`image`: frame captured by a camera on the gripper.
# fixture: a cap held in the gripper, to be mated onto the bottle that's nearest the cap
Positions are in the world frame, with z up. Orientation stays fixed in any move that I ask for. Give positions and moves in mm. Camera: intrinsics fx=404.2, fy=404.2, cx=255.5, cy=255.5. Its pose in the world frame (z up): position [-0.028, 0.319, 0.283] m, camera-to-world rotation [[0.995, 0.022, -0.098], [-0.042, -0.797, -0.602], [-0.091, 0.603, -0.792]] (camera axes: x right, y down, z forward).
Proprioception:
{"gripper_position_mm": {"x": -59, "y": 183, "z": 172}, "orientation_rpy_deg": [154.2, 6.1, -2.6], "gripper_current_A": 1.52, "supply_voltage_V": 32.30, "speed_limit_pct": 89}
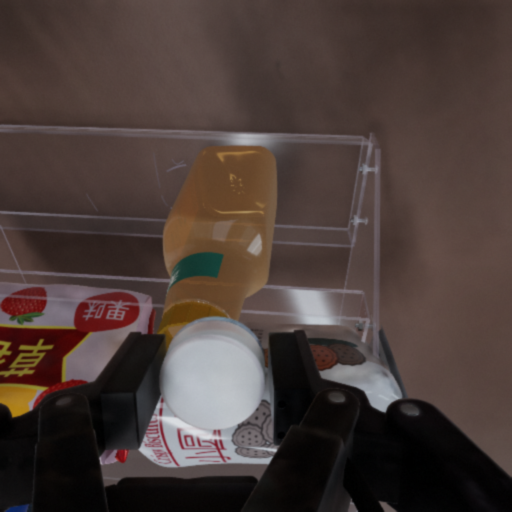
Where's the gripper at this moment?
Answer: {"x": -59, "y": 183, "z": 172}
